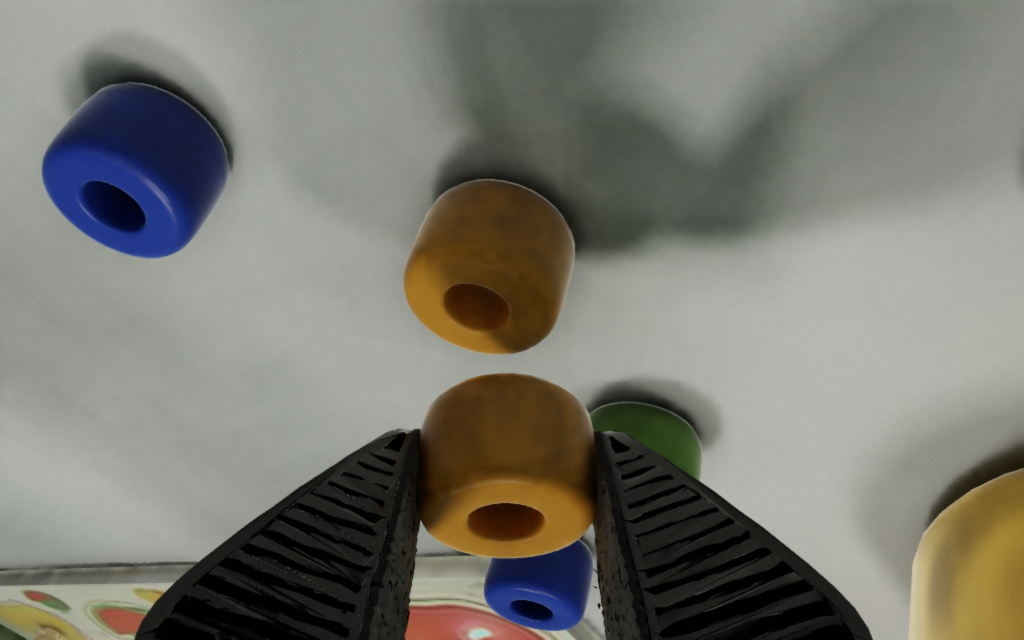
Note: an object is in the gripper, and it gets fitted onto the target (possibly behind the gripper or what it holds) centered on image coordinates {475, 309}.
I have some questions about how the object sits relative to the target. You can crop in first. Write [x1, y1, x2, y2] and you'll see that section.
[300, 140, 790, 630]
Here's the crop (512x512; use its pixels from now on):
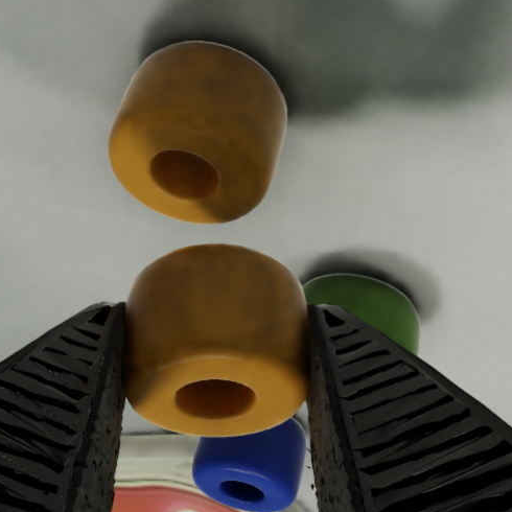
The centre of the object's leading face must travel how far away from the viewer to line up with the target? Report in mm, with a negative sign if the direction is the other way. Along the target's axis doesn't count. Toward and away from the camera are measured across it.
-5.1
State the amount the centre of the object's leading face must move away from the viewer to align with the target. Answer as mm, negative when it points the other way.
-5.1
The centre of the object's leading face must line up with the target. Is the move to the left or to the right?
left
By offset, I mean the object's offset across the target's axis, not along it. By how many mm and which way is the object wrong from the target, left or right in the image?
10.6 mm right
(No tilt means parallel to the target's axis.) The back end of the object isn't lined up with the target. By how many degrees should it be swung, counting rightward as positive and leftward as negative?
-13.2°
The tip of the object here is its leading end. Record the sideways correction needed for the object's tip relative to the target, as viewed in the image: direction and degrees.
Right, 13.2°
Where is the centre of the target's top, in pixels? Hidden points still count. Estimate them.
[183, 176]
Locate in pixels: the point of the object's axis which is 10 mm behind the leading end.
[216, 345]
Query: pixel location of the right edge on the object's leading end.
[299, 300]
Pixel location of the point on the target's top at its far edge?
[171, 222]
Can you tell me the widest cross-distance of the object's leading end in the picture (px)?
170
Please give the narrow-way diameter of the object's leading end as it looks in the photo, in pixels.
96
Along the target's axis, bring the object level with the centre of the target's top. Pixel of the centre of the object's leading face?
[239, 214]
